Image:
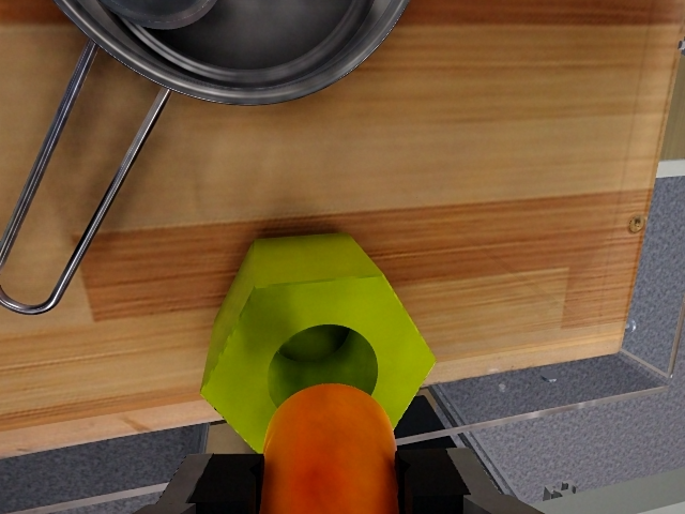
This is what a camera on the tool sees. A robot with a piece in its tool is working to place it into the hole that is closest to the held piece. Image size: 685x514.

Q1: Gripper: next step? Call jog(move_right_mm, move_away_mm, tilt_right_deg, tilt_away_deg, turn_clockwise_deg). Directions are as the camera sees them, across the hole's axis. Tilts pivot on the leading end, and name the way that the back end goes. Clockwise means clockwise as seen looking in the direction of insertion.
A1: jog(2.7, -5.0, 8, 9, 0)
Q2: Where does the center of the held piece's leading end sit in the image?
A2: (331, 443)
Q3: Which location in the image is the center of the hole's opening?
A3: (324, 377)
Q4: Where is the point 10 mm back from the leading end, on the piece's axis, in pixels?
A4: (331, 473)
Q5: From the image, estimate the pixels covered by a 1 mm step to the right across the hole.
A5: 3.6
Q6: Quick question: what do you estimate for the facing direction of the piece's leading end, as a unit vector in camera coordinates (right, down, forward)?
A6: [-0.04, -0.20, 0.98]
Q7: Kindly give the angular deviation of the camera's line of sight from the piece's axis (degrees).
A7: 36
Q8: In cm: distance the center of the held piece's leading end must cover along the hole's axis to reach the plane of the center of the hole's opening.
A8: 1.9 cm
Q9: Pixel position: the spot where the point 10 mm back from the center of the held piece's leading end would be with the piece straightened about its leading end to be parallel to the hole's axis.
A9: (339, 476)
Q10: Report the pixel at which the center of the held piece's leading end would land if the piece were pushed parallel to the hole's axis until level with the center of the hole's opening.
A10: (319, 394)
